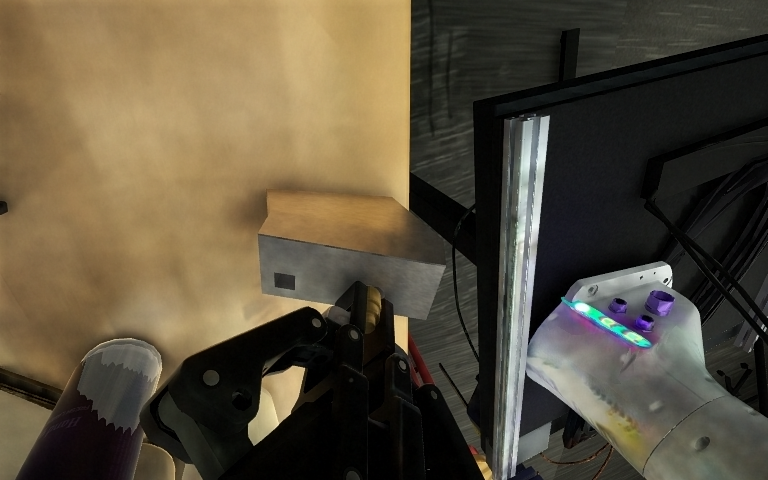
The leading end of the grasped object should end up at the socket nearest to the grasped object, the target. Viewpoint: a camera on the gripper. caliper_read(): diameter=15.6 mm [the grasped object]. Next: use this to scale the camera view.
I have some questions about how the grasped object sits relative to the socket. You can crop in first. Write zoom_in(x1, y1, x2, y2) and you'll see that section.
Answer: zoom_in(320, 250, 420, 350)
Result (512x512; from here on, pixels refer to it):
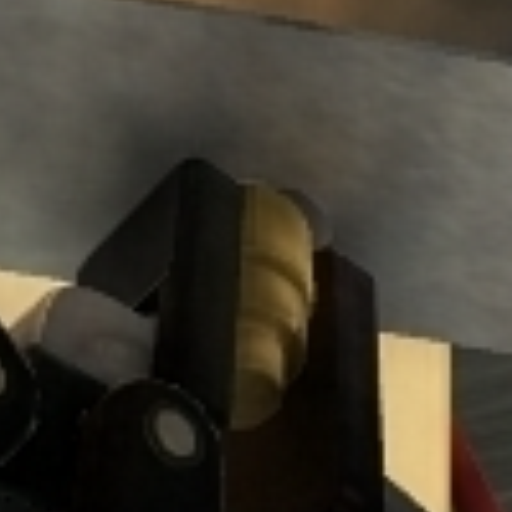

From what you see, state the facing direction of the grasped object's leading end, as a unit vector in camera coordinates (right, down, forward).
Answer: [-0.05, -0.48, 0.88]

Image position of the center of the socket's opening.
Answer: (256, 233)

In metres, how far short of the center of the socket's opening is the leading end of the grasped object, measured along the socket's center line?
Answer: 0.0019 m

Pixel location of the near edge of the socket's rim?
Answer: (264, 179)

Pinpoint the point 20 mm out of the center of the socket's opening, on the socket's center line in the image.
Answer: (237, 380)

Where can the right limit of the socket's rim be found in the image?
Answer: (331, 243)

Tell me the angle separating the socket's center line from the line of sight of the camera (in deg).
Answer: 47 deg

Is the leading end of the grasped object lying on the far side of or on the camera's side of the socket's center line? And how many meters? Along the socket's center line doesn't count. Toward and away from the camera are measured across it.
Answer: camera's side, 0.0007 m

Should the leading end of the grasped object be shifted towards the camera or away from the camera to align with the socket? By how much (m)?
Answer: away, 0.0007 m

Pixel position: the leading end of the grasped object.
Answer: (237, 239)

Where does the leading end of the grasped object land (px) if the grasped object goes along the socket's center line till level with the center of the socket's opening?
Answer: (239, 226)

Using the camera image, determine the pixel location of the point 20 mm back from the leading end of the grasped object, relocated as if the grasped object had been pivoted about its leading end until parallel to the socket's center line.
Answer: (216, 388)

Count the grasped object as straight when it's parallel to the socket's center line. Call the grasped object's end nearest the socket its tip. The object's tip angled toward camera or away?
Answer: away

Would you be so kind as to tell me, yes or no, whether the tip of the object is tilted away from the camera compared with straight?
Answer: Yes

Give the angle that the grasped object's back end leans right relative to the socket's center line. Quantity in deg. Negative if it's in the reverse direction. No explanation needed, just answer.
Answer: +5

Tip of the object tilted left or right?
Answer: Left

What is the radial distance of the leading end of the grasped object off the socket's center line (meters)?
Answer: 0.0020 m
